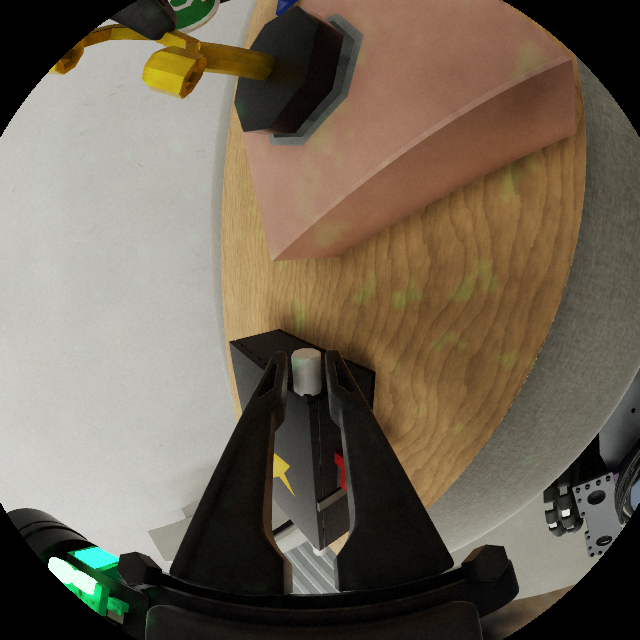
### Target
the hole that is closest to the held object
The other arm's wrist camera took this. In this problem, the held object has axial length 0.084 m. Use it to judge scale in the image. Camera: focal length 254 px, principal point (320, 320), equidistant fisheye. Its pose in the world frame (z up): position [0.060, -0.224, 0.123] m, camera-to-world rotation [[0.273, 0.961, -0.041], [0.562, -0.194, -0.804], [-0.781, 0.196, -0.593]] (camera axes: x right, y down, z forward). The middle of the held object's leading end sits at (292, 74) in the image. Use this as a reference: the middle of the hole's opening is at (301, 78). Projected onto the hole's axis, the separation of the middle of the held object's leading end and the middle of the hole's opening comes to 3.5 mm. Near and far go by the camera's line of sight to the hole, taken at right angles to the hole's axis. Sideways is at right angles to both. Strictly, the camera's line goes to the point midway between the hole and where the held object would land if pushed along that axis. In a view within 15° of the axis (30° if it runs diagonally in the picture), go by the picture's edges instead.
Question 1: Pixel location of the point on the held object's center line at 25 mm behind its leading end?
(221, 59)
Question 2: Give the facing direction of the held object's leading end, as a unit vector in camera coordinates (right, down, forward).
[0.75, -0.27, 0.60]
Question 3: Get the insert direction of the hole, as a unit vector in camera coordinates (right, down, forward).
[0.78, -0.20, 0.59]
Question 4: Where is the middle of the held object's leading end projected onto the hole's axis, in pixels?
(292, 75)
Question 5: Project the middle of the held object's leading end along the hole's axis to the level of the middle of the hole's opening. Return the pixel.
(300, 77)
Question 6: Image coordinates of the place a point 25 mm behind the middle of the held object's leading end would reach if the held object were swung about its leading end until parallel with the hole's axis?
(220, 57)
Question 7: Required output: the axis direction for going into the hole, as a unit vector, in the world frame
[0.00, 0.00, -1.00]
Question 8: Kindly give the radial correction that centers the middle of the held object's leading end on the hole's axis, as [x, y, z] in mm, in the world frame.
[0.3, 0.1, 0.0]
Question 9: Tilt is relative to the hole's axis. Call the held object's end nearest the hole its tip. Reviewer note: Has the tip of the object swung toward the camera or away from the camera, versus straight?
The tip has swung 4° away from the camera.
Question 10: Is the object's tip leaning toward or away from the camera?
It's leaning away from the camera.
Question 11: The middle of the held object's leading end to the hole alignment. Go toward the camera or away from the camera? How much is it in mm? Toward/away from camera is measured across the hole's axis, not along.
Toward, 0.3 mm
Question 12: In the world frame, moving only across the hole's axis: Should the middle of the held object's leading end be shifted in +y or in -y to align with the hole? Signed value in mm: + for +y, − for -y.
0.1
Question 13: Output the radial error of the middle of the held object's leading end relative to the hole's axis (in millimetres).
0.3 mm
